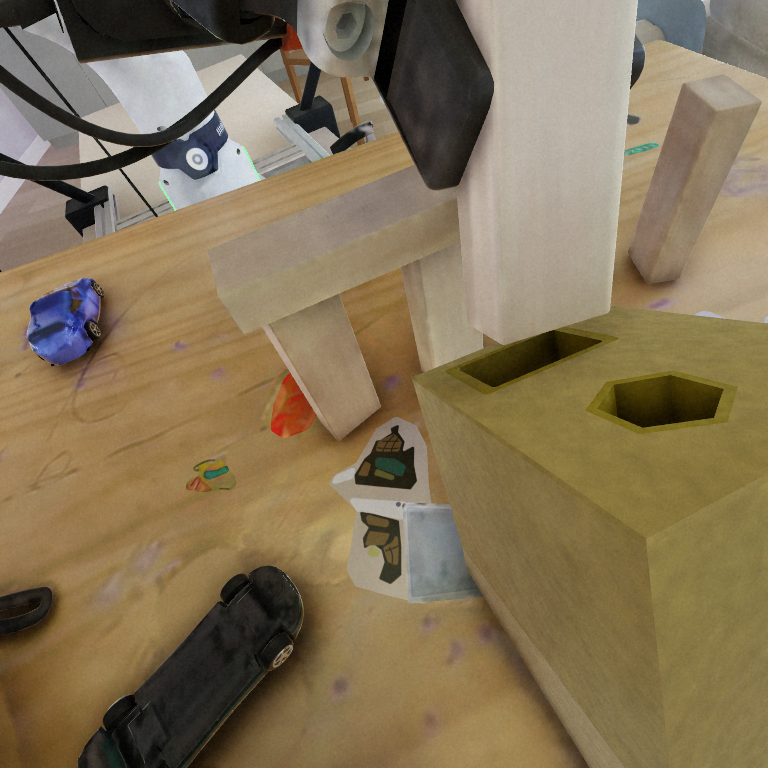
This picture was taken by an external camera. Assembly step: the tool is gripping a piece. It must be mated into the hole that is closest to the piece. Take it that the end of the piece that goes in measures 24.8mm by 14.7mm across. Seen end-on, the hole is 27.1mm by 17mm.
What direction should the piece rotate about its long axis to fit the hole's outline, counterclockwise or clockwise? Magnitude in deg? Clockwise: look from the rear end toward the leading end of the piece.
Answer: 1° counterclockwise

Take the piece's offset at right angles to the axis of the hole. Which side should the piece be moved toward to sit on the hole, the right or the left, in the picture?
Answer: left

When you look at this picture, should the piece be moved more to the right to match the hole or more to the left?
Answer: left

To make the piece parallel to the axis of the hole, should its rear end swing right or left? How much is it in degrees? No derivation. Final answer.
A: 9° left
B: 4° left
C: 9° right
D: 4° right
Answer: A

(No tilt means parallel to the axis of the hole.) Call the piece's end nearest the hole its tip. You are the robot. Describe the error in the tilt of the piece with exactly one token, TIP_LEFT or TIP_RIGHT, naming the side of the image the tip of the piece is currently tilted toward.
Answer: TIP_LEFT

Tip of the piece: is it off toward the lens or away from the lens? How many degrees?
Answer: Away from the lens, 6°

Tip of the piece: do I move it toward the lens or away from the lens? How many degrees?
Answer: Toward the lens, 6°

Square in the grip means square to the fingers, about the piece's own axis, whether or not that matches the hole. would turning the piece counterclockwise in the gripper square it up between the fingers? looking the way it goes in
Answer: yes

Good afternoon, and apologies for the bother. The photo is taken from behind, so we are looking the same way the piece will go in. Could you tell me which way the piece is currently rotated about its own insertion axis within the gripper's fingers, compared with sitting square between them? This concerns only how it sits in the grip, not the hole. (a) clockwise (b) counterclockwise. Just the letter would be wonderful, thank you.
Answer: a

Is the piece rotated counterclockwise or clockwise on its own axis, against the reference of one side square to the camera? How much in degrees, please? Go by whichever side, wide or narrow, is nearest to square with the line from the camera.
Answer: 36° counterclockwise

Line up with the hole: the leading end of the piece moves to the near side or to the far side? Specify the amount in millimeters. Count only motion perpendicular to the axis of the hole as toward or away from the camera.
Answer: 3.0 mm to the far side

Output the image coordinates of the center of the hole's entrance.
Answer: [526, 355]

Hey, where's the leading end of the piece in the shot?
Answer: [535, 319]

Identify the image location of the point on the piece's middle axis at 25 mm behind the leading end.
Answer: [536, 189]

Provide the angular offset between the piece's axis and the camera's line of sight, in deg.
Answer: 68

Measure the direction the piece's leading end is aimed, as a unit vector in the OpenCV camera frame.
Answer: [0.17, 0.86, 0.48]

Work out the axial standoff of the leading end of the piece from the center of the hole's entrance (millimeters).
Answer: 8.8

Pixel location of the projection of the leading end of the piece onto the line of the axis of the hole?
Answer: [519, 318]
